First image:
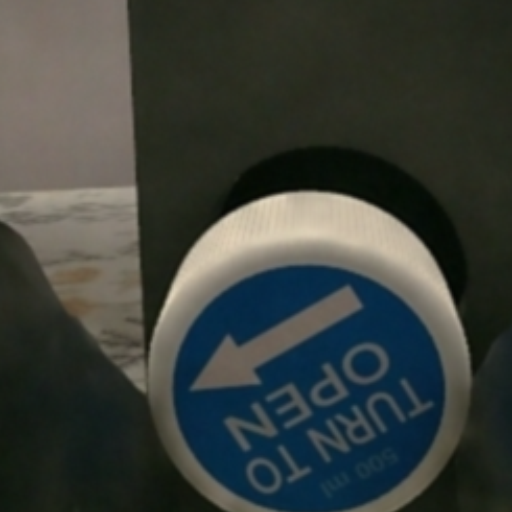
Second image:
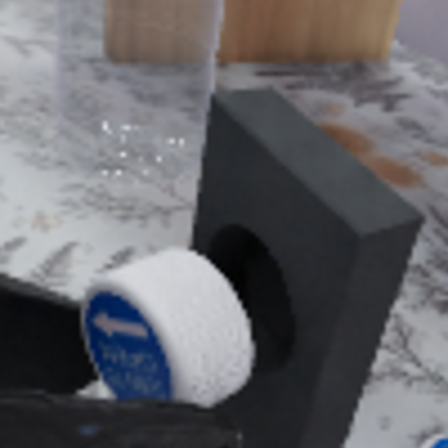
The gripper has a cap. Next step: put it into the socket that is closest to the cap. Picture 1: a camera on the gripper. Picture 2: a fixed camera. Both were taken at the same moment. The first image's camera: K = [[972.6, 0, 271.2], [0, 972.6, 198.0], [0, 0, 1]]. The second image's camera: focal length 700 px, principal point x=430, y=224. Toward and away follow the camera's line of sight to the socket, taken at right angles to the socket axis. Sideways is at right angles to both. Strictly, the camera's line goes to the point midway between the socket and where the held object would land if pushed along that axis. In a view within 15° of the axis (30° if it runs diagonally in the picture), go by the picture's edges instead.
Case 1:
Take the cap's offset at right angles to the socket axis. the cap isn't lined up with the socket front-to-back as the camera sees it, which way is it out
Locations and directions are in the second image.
back, away from the camera

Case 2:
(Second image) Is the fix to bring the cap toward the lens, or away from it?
Toward the lens, 1.6 mm.

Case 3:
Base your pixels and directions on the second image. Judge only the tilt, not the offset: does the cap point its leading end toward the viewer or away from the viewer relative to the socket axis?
away

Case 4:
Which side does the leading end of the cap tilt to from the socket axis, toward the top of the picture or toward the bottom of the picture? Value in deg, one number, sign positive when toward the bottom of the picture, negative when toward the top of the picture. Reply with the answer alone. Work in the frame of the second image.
-7

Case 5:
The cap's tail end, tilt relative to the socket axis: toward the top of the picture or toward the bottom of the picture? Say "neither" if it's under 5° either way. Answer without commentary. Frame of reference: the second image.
down
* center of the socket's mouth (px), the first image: x=327, y=280
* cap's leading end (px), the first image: x=309, y=328
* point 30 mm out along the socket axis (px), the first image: x=272, y=400
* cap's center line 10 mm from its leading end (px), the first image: x=308, y=368
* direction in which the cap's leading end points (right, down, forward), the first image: [0.04, -0.25, 0.97]
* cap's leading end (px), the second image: x=199, y=321
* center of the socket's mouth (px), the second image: x=247, y=300
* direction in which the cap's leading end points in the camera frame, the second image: [0.56, -0.30, 0.77]
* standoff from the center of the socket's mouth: 10.1 mm
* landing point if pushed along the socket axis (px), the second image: x=245, y=305
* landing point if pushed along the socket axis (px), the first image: x=324, y=294

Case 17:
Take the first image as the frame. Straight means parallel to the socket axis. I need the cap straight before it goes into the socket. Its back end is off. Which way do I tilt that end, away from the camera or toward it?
Away from the camera.

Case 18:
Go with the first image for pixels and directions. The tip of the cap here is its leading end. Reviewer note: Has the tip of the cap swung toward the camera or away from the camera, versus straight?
The tip has swung 5° away from the camera.
